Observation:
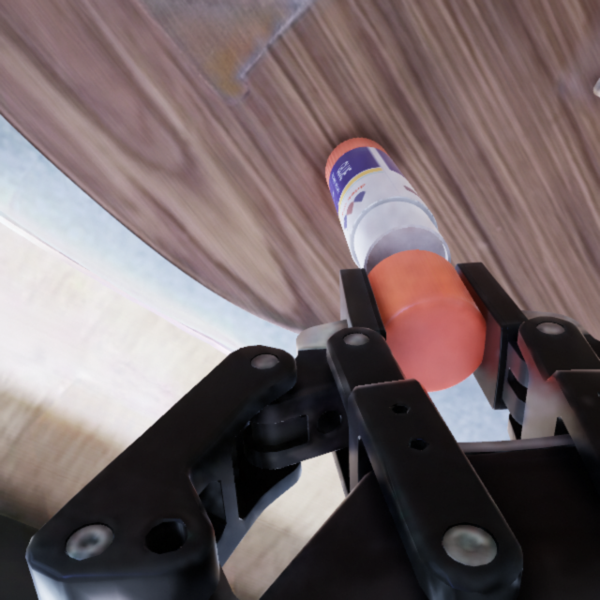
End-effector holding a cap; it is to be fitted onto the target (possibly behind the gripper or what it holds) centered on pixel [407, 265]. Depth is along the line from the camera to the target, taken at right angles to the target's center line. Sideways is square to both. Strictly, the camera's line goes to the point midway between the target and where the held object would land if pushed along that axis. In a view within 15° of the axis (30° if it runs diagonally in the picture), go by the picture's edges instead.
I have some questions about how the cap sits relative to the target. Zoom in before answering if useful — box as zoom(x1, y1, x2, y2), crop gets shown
zoom(310, 170, 500, 360)
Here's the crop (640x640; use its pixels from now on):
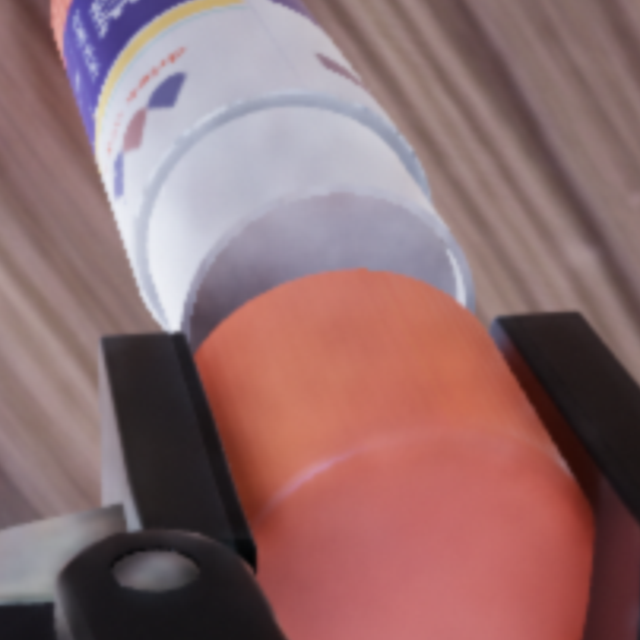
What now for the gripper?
Move the cap 2.8 mm right and 5.2 mm towards the camera. Then push it straight on.
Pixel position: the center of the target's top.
[328, 323]
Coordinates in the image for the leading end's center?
[337, 423]
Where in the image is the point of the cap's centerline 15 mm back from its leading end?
[381, 521]
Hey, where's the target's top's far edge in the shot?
[385, 439]
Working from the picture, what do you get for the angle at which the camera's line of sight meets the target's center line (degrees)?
27
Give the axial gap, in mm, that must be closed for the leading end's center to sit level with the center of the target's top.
6.2 mm
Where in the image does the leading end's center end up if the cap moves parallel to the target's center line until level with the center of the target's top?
[321, 389]
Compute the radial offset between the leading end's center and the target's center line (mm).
5.9
